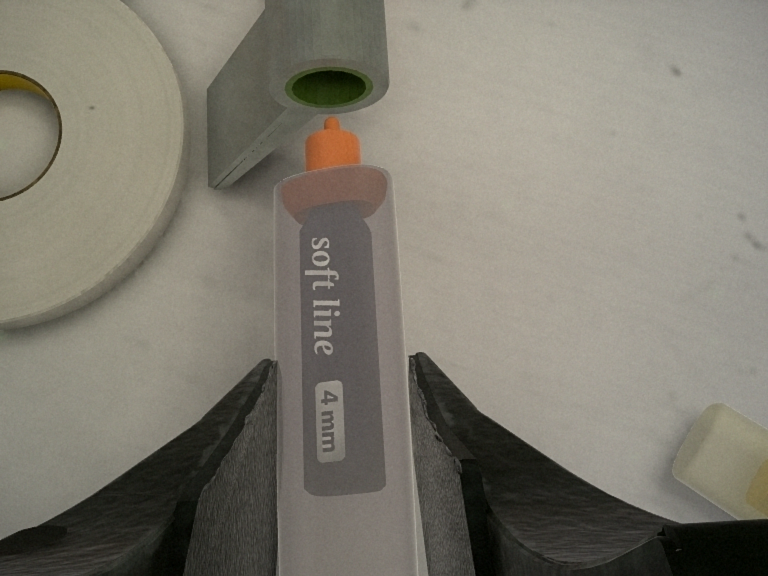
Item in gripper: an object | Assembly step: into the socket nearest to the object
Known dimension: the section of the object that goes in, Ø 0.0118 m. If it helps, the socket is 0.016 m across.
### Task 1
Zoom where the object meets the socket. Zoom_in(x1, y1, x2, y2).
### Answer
zoom_in(160, 30, 460, 330)
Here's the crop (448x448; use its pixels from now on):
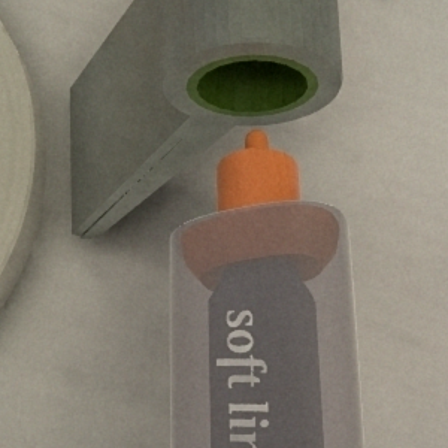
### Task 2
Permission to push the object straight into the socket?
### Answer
Not yet. Tilt the object's tail end 11 degrees further from the camera, pivoting on its leading end. Then slide it straight in.
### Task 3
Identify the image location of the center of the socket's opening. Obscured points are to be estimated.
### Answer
(252, 87)
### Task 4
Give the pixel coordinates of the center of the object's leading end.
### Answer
(256, 131)
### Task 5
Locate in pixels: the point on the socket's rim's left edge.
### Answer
(196, 89)
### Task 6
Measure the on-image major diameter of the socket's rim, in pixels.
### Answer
110 px
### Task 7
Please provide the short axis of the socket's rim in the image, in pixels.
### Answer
51 px
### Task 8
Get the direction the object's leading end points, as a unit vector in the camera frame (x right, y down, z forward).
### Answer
[-0.06, -0.92, 0.39]
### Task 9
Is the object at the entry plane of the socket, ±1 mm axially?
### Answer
no
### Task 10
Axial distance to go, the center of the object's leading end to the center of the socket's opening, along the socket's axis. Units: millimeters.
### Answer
6.8 mm
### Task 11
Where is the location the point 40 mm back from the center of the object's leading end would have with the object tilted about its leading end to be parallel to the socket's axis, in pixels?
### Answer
(270, 402)
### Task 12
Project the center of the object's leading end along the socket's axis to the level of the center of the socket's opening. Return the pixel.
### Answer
(254, 88)
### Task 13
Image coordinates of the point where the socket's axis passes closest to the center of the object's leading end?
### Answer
(254, 130)
